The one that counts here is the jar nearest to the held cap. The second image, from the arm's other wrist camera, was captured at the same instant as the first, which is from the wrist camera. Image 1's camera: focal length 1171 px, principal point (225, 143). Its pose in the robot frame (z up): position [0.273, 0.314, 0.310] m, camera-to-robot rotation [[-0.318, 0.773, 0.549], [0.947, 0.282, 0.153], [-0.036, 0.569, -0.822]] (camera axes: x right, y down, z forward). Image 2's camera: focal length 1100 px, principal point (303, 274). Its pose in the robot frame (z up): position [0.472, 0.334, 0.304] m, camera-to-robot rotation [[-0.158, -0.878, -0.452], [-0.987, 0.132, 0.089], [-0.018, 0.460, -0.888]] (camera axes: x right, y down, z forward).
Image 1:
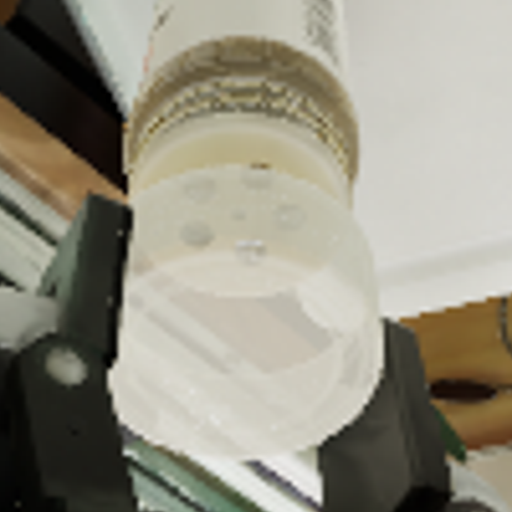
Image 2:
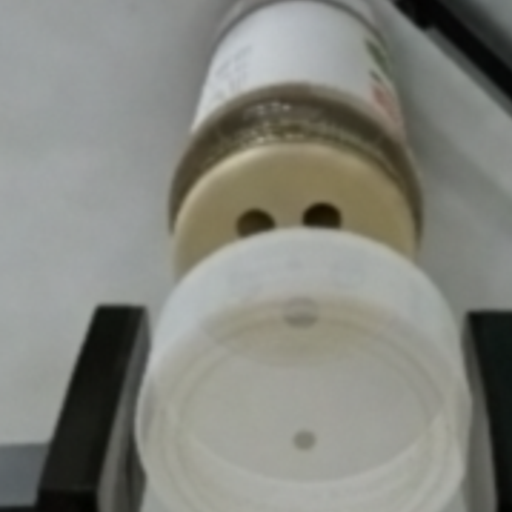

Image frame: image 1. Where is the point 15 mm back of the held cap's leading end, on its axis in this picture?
(233, 347)
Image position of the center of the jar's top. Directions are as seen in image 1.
(239, 216)
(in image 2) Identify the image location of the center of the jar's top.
(293, 265)
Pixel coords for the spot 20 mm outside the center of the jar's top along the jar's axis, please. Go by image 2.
(290, 328)
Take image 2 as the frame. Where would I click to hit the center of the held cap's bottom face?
(306, 365)
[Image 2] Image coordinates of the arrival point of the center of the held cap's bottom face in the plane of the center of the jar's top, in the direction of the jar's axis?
(308, 290)
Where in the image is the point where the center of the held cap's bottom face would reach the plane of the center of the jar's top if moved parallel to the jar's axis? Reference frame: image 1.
(239, 192)
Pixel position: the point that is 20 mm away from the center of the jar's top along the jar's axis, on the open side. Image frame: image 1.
(235, 292)
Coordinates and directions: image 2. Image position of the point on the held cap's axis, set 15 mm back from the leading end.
(304, 428)
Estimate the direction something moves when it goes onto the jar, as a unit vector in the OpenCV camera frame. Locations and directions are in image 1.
[0.04, -0.57, 0.82]
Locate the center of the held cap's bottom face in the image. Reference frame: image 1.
(235, 279)
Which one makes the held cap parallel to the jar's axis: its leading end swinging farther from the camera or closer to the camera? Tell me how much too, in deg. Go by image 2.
Farther, 1°
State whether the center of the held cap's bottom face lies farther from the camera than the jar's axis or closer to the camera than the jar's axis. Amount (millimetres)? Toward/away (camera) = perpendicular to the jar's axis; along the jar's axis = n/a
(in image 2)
Farther, 4.4 mm
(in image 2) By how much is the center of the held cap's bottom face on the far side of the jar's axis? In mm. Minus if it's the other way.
4.4
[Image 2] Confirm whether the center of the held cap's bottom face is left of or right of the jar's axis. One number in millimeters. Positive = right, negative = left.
2.5
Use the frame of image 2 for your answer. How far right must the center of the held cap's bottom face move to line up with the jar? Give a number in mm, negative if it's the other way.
-2.5
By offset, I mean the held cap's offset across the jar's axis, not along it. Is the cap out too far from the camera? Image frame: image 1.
No
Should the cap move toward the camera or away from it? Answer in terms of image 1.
away
